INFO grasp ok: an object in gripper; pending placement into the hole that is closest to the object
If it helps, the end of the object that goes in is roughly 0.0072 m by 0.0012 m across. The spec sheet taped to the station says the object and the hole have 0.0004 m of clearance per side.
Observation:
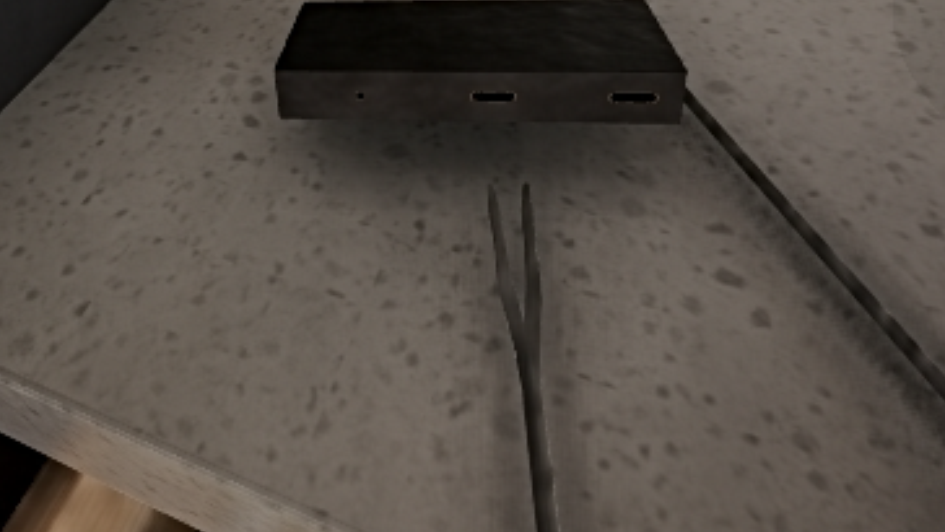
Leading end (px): (507, 184)
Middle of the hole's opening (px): (493, 96)
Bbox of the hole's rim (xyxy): [471, 92, 514, 101]
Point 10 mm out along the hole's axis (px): (496, 125)
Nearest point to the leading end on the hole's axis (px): (498, 151)
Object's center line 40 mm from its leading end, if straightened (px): (530, 383)
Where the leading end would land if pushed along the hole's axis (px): (501, 126)

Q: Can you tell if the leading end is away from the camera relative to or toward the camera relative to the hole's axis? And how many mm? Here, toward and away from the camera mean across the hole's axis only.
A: Away, 6.7 mm

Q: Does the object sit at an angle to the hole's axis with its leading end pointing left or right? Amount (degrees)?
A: 0 deg

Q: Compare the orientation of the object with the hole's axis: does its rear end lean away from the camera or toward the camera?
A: Away
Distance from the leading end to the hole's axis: 6.7 mm
